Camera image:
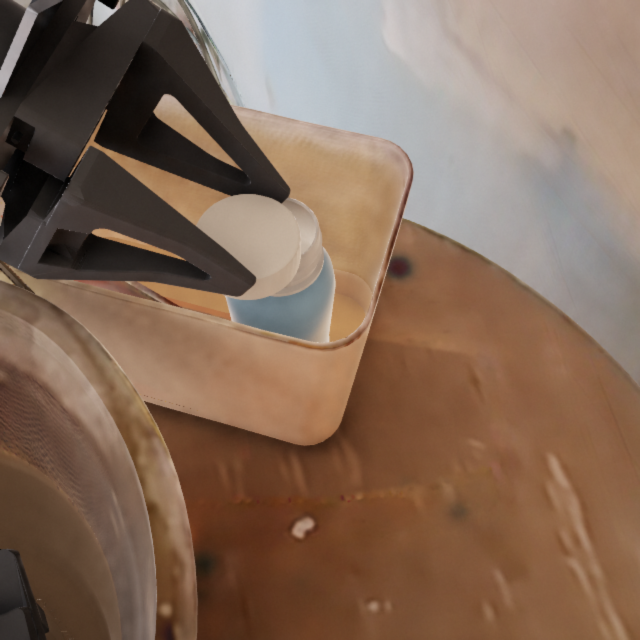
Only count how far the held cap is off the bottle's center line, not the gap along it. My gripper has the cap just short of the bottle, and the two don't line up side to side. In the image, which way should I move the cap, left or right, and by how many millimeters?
Right, 11.8 mm
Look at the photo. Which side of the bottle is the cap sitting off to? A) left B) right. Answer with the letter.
A
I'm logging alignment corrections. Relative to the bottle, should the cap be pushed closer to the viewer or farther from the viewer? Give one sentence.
It should be pushed farther from the viewer.
